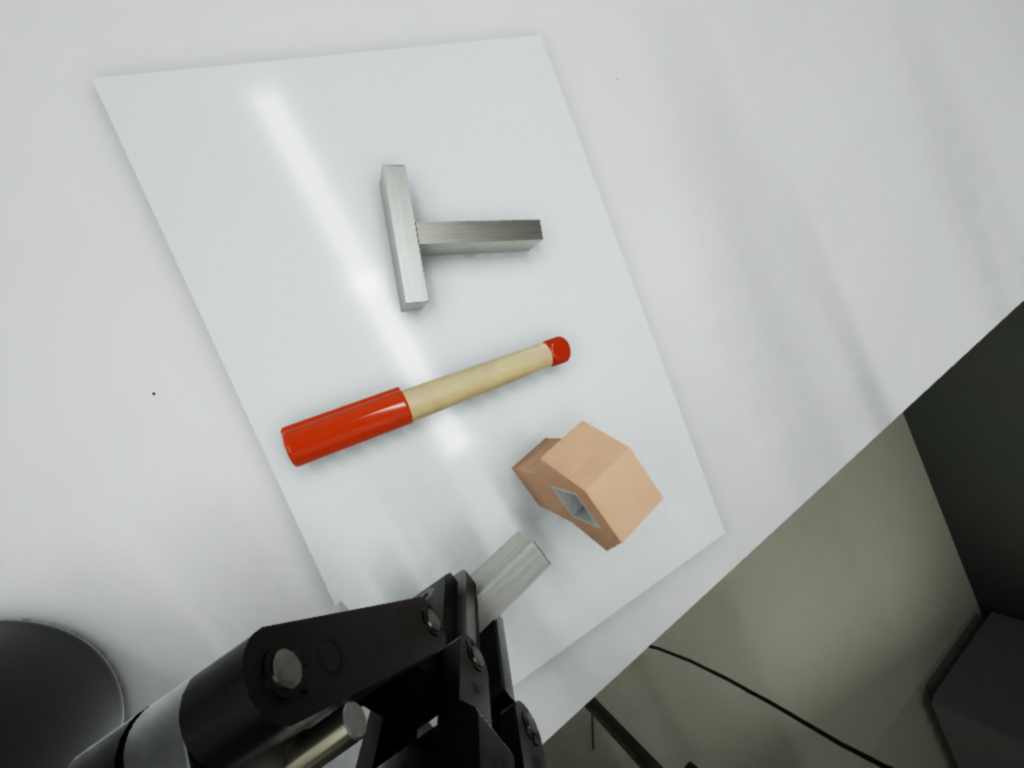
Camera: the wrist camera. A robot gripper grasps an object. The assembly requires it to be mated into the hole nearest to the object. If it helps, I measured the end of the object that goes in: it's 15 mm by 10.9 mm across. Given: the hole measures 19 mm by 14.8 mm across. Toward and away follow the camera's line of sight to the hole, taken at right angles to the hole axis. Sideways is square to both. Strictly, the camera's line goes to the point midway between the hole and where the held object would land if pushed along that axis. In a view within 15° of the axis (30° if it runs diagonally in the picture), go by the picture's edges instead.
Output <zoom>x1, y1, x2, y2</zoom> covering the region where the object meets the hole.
<zoom>470, 410, 690, 630</zoom>
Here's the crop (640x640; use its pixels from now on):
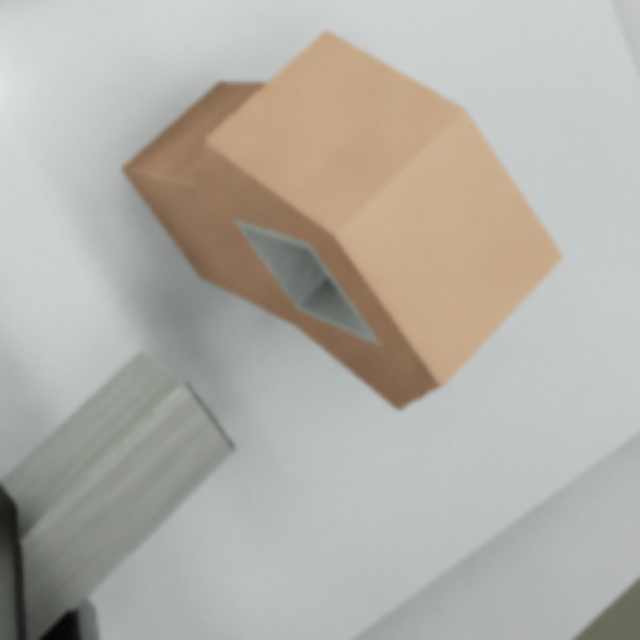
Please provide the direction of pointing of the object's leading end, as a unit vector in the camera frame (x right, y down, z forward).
[0.75, -0.58, 0.32]
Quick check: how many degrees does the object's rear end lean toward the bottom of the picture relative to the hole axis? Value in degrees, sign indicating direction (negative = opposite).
-0.6
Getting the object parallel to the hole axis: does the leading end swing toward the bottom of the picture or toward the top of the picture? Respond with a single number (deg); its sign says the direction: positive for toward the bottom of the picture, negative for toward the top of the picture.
-0.6
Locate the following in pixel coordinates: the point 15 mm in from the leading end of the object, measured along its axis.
(97, 483)
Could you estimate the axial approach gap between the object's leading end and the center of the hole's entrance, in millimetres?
22.6
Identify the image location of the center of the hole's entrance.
(303, 279)
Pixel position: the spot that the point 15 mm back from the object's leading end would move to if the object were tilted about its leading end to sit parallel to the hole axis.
(97, 484)
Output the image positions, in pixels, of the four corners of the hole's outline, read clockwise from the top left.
(241, 226), (308, 248), (371, 336), (299, 306)
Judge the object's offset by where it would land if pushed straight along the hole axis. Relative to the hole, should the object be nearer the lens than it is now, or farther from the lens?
Farther
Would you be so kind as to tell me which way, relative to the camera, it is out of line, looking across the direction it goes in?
Toward the camera
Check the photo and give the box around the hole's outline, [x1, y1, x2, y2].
[241, 226, 371, 336]
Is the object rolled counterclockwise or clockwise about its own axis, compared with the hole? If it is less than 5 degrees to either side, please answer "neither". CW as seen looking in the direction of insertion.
neither
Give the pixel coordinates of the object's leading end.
(187, 397)
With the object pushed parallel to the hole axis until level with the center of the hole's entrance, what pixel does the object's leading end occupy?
(312, 274)
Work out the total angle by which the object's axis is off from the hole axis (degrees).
0.6
